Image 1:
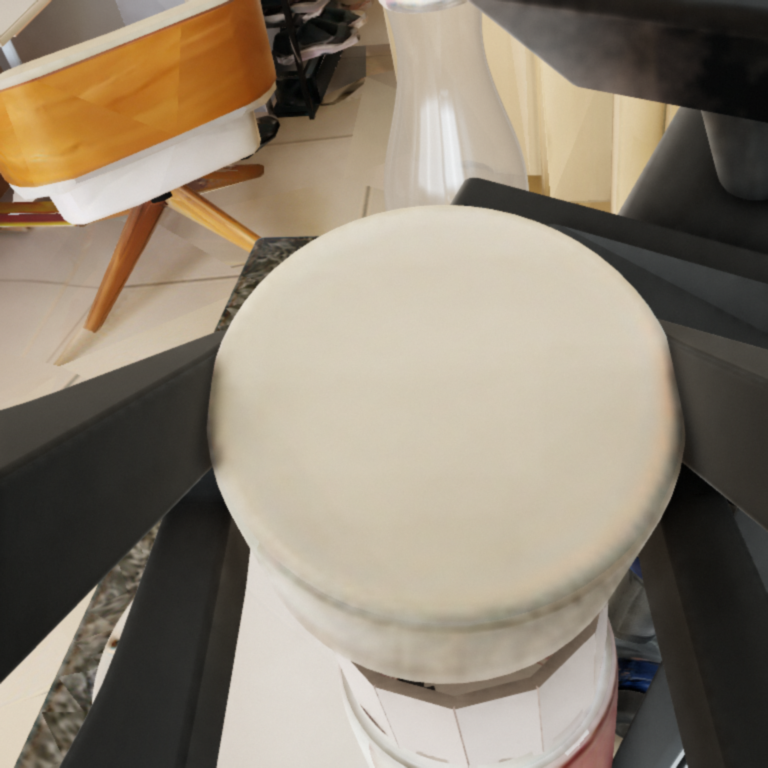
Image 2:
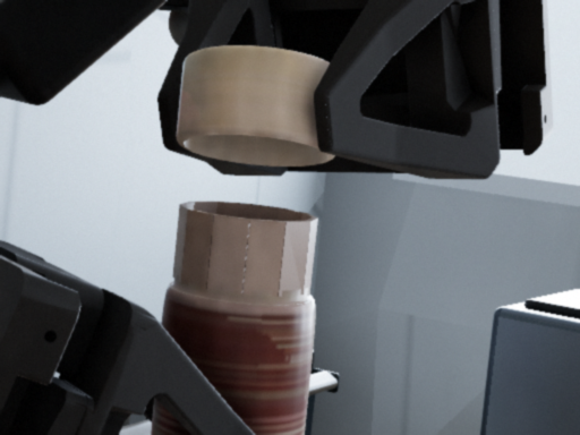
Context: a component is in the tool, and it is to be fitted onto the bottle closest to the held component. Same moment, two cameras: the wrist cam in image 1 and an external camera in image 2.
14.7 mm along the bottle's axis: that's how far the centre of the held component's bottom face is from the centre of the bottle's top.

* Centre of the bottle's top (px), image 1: (457, 562)
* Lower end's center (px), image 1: (440, 487)
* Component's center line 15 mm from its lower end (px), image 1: (441, 422)
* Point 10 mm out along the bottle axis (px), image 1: (449, 513)
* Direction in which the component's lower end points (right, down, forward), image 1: [0.05, 0.49, 0.87]
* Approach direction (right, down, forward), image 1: [0.16, 0.68, 0.72]
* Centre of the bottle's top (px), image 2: (249, 210)
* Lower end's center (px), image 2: (255, 151)
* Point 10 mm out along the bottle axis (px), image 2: (252, 170)
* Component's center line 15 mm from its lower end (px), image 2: (261, 92)
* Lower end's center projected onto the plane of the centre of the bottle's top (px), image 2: (250, 210)
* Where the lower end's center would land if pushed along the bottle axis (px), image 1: (454, 562)
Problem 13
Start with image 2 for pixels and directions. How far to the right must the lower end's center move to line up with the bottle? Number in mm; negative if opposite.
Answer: -0.4
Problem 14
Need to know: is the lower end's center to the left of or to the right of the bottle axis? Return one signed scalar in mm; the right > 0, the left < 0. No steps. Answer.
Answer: 0.4
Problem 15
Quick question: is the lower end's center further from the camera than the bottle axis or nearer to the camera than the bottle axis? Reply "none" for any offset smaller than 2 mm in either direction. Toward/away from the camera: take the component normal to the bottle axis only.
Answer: none
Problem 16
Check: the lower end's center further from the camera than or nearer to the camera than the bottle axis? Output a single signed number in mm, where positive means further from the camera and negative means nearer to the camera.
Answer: -0.2
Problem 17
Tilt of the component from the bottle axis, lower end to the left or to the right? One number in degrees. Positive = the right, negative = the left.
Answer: -0.1
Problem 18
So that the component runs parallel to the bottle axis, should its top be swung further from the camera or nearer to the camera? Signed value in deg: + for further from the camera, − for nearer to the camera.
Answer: -15.0
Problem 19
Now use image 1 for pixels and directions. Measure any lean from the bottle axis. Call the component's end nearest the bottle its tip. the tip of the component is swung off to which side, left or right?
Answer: left
